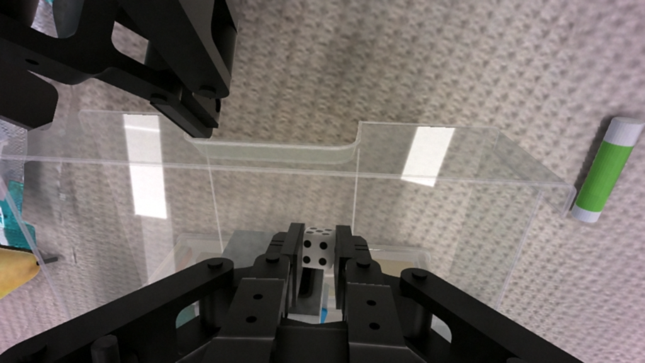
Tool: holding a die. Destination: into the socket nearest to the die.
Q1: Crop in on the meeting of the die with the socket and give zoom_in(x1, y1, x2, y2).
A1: zoom_in(250, 183, 430, 363)
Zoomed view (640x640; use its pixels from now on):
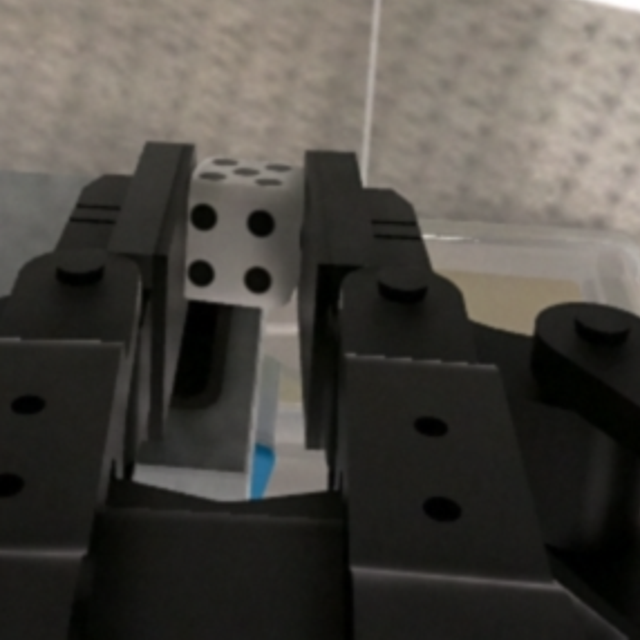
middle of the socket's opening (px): (138, 333)
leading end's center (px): (240, 286)
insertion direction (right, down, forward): [-0.03, 0.88, 0.47]
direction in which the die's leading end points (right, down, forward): [-0.05, 0.99, 0.12]
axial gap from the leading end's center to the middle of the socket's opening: 5.7 mm
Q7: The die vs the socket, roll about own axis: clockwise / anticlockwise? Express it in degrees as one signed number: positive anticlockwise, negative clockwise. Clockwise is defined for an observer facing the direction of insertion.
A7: -7
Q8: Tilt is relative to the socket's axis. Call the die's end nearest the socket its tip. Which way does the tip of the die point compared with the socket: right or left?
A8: Left
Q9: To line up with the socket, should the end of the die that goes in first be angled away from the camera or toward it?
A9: away
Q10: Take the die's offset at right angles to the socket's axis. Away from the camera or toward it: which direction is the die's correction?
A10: Toward the camera.
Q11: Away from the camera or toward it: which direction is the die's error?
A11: Away from the camera.
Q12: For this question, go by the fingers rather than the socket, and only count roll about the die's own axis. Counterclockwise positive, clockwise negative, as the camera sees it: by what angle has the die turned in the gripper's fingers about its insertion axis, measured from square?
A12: -10°
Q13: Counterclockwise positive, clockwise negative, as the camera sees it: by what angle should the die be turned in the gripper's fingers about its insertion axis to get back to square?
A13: 10°
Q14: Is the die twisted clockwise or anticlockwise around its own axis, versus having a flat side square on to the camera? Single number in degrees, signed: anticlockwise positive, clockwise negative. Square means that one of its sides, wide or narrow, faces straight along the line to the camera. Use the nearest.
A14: -11
